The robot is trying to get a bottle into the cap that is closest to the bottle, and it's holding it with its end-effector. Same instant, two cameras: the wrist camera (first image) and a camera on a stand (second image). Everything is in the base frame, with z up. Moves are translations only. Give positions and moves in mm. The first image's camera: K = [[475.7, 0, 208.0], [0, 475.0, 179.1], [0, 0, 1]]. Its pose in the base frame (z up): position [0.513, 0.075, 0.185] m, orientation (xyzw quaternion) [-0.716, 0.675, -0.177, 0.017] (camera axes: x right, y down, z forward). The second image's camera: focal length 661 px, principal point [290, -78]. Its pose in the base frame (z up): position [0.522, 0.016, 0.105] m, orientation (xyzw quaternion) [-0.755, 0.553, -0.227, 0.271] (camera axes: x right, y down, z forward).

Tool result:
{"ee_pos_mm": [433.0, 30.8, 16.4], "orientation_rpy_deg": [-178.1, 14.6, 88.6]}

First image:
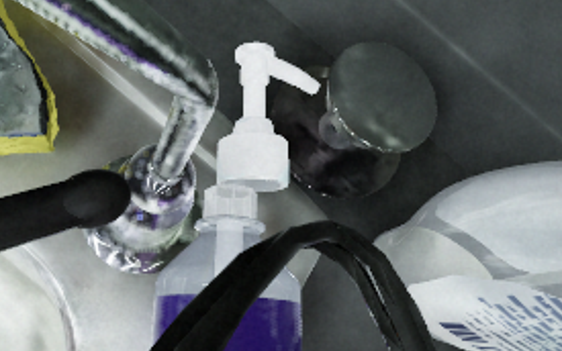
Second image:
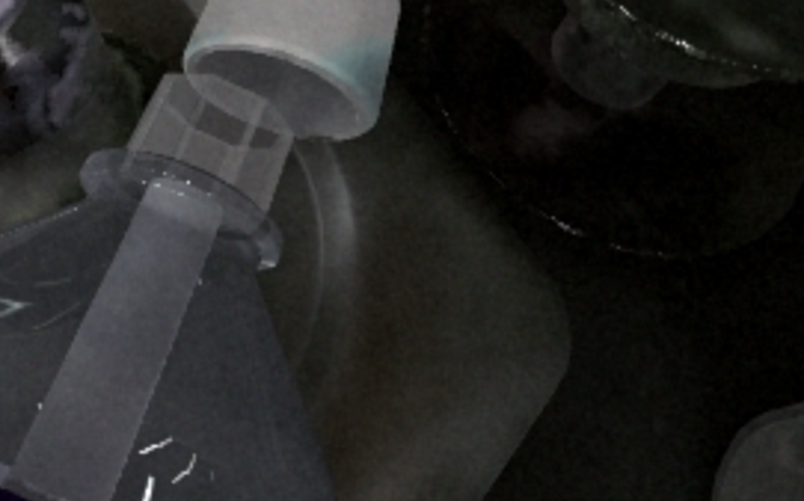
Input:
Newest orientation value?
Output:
[-178.1, 14.6, 88.6]
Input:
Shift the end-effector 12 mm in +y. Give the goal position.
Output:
[433.0, 42.8, 16.4]
